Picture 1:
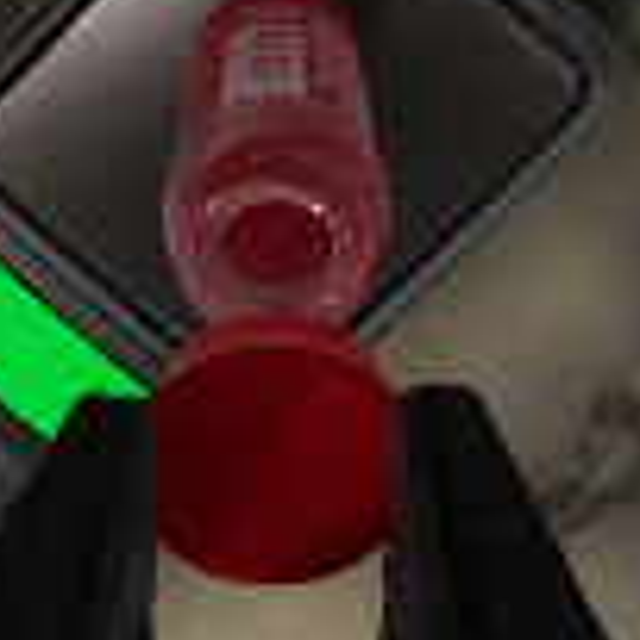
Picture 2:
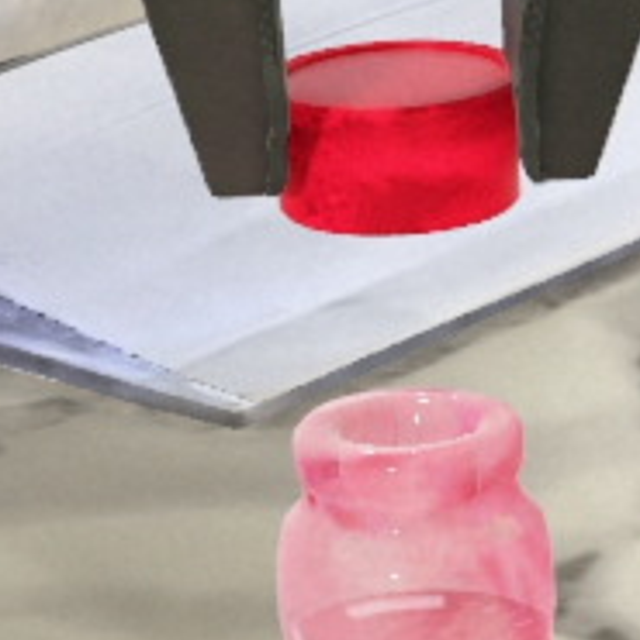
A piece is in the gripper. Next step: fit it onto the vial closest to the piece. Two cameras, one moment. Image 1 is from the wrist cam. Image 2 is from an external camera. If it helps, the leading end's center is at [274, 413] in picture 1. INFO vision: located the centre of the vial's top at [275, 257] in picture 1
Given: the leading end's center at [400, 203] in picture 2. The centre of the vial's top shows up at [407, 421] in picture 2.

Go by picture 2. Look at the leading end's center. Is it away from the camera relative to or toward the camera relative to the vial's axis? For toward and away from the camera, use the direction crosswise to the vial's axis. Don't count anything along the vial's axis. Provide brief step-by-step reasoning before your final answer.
Picture 2: leading end at [400, 203], vial at [407, 421]
Picture 1: leading end at [274, 413], vial at [275, 257]
Let g be the gap along the axis, d the offset away from picture 2's camera, and s the offset to the right in picture 2
s ≈ 0.3 mm
In picture 2 it looks 14.5 mm out along the axis: 0.95 g + 0.33 d = 14.5
In picture 1 it looks 11.1 mm out along the axis: 0.38 g - 0.92 d + 0.05 s = 11.1
Solving: g = 17.0 mm, d = -5.0 mm
Answer: toward
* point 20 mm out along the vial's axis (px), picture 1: [274, 369]
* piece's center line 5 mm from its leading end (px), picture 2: [396, 131]
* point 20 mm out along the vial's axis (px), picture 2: [392, 139]
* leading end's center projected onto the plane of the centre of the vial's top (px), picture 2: [412, 444]
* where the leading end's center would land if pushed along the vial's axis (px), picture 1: [275, 313]

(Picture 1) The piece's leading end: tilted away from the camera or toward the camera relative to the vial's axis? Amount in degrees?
1° away
